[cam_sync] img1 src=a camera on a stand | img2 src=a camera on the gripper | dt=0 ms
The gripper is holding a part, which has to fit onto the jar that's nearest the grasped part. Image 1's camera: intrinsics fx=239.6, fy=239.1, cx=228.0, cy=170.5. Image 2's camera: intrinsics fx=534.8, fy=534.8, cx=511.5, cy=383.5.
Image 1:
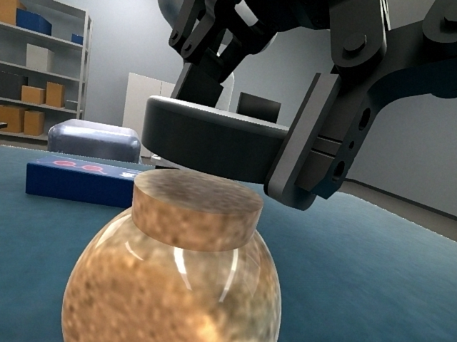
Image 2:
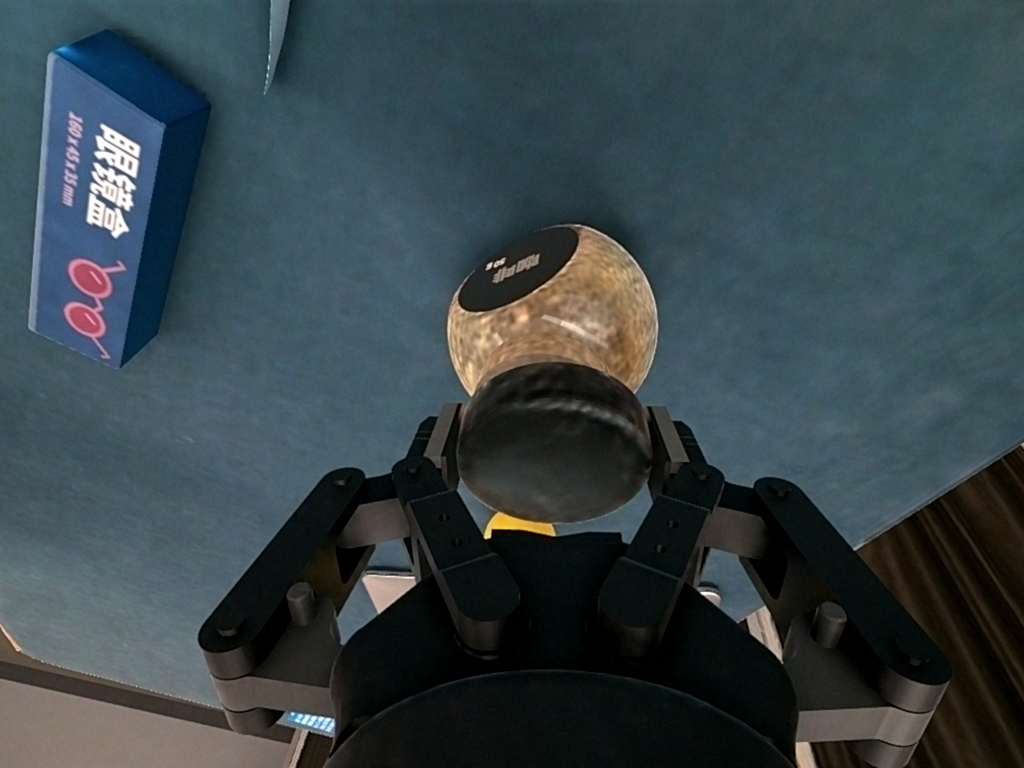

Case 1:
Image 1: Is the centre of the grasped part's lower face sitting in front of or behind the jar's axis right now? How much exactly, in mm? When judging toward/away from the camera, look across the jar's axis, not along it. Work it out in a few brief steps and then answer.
Image 1: leading end at (223, 155), jar at (201, 187)
Image 2: leading end at (553, 432), jar at (543, 410)
Let g be the gap along the axis, d the offset away from image 1's camera, and s the offset to the right in image 1
s ≈ 6.1 mm
In image 1 it looks 14.7 mm out along the axis: 0.96 g + 0.29 d - 0.01 s = 14.7
In image 2 it looks 4.2 mm across the axis (right is positive): -0.79 d + 0.61 s = 4.2
Solving: g = 15.6 mm, d = -0.6 mm
Answer: in front, 0.6 mm
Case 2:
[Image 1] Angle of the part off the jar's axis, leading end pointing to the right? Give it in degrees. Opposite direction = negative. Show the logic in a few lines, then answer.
Leading end at (223, 155)
10 mm back along its center line: (229, 131)
If it were straight, that would be at (228, 131)
The difference has a component of 0.5 px to the right
At about 2.48 px/mm, that's 0.5 / 2.48 = 0.2 mm
Its rear end leans asin(0.2 / 10) = 1° that way, so its leading end points to the left
Answer: -1
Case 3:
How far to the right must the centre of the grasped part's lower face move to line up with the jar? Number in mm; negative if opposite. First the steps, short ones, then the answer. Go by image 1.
Leading end at (223, 155), jar at (201, 187)
Gap along the axis ≈ 15.6 mm
Pushed straight on, it lands at (215, 190)
Its miss has a component of 14.3 px to the right
Scale that way ≈ 2.35 px/mm
Offset = 14.3 / 2.35 = 6.1 mm
Answer: -6.1
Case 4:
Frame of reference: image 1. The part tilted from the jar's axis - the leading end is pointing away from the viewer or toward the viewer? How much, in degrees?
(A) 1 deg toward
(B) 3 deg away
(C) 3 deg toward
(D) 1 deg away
B
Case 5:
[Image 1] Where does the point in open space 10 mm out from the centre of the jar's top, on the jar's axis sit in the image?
(206, 164)
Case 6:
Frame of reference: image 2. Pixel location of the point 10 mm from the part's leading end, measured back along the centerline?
(553, 454)
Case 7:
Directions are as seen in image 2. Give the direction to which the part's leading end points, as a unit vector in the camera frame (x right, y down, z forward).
[0.05, -0.66, 0.75]
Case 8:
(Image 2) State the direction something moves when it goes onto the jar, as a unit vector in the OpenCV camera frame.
[0.11, -0.64, 0.76]
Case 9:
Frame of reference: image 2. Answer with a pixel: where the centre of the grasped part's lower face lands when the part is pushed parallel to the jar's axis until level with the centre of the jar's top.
(555, 403)
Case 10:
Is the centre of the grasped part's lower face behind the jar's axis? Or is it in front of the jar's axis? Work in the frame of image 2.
in front
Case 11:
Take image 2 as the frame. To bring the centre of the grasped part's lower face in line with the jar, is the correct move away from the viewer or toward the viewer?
away
